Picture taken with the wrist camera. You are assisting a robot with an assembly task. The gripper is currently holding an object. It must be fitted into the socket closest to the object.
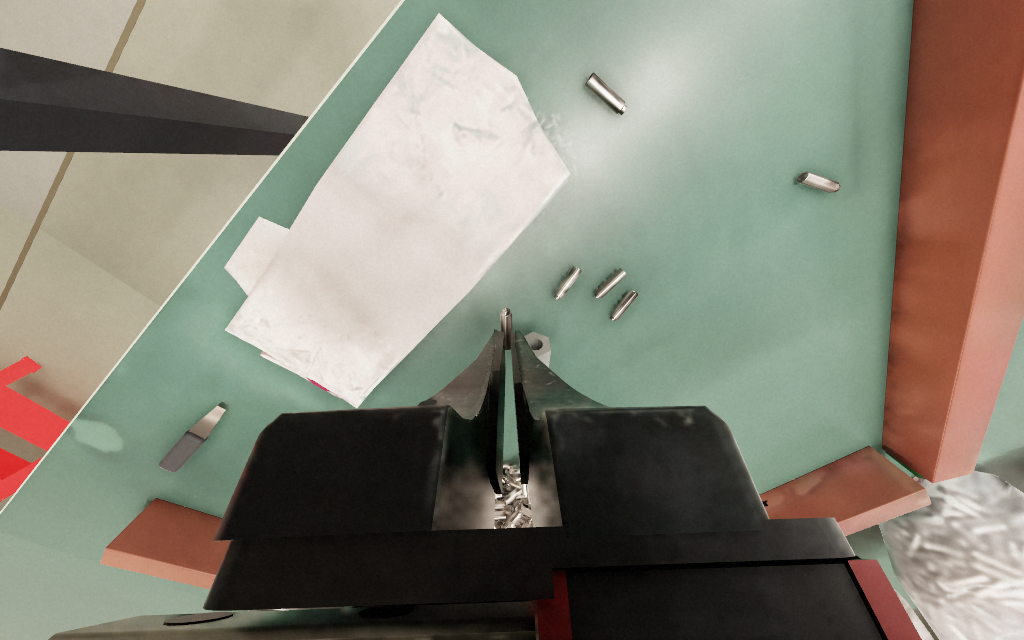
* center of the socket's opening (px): (534, 344)
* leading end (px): (507, 347)
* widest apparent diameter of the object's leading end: 11 px
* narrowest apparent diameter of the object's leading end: 6 px
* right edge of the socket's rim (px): (542, 344)
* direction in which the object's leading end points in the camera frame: [0.02, 0.86, 0.50]
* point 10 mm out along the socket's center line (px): (535, 331)
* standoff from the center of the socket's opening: 11 mm
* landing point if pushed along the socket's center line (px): (507, 360)

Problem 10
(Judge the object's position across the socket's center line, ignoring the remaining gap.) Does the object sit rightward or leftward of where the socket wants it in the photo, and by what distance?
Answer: Leftward, 14 mm

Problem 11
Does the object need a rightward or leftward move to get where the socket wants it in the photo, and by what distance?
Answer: Rightward, 14 mm

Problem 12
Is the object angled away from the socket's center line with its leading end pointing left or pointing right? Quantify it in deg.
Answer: right, 2 deg

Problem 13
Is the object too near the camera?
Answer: Yes

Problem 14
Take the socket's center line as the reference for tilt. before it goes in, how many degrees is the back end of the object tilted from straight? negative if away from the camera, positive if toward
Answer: -14°
